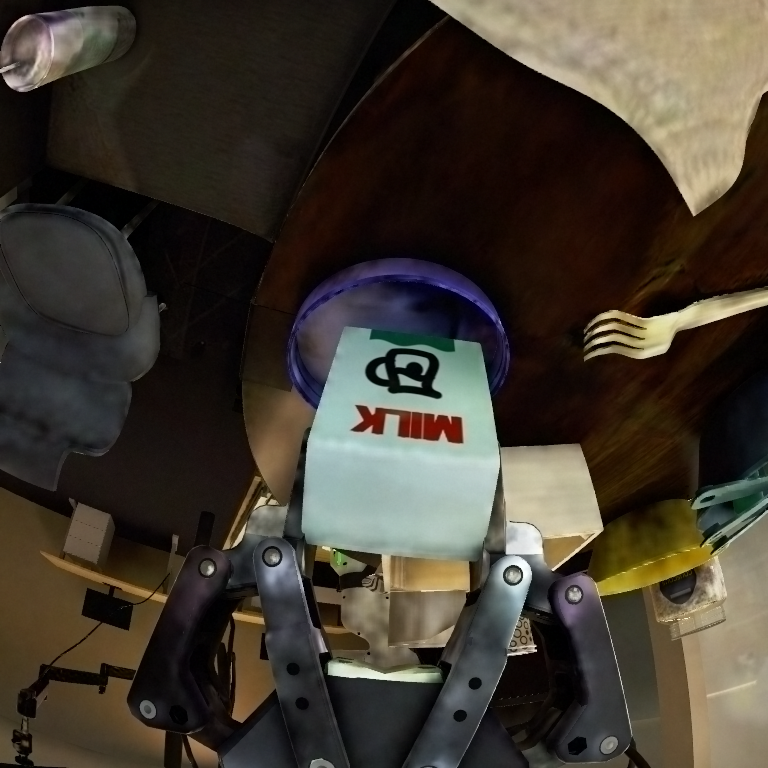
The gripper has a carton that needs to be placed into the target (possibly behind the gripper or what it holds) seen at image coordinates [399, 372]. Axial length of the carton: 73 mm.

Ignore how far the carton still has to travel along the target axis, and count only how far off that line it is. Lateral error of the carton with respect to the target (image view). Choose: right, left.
Right

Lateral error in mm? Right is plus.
3.0 mm

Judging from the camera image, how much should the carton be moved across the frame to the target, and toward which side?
3.0 mm toward the left

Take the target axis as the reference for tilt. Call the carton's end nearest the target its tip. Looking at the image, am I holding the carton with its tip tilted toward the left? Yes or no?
No

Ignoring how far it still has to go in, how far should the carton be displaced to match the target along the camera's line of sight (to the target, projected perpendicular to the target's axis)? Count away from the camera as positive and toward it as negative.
+2.2 mm

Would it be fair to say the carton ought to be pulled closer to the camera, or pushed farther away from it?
pushed

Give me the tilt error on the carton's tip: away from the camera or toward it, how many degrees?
Away from the camera, 7.8°
